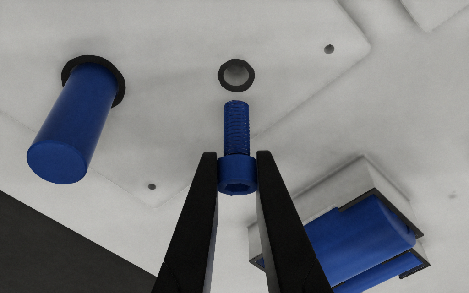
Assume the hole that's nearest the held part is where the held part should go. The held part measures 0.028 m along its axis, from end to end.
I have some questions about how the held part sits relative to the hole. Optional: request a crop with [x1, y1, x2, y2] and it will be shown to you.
[180, 0, 360, 180]
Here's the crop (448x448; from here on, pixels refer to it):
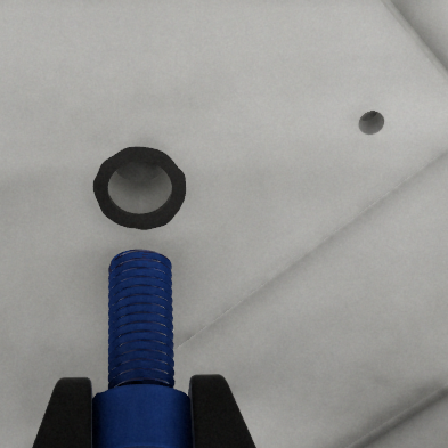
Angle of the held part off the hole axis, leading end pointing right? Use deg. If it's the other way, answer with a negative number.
0.6
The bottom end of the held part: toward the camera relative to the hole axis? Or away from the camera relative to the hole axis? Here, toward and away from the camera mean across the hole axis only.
away
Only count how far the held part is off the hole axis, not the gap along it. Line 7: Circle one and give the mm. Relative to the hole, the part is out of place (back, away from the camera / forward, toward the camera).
Back, away from the camera, 2.5 mm
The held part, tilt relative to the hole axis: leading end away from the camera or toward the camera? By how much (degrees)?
23.5° toward
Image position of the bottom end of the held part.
[140, 264]
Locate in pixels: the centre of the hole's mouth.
[139, 189]
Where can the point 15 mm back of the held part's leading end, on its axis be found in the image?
[141, 367]
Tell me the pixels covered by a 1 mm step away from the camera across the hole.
6.4
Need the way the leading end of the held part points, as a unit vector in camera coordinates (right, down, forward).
[-0.01, -0.88, 0.47]
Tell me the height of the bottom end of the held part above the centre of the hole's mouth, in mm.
14.8
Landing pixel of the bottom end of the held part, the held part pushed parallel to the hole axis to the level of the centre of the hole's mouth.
[138, 205]
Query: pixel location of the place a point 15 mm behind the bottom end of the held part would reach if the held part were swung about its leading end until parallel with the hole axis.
[141, 335]
